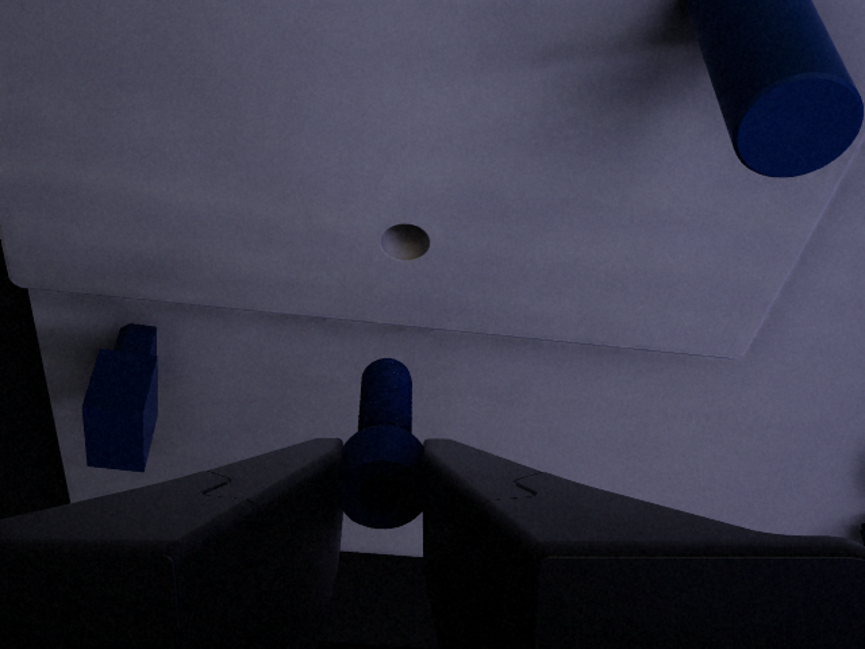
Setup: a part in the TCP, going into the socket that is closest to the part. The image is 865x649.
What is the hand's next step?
Tilt the part's back end 15° farther from the camera, pivoting on its leading end. Move the part 2.3 mm right and 2.8 mm farther from the camera. Then push it straight in.
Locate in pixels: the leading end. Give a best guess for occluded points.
[386, 379]
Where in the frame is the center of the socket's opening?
[405, 242]
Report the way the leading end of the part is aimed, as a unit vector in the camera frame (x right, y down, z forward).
[-0.02, -0.52, 0.86]
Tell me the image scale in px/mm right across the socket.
5.3
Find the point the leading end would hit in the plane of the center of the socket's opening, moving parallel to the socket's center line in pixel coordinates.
[393, 231]
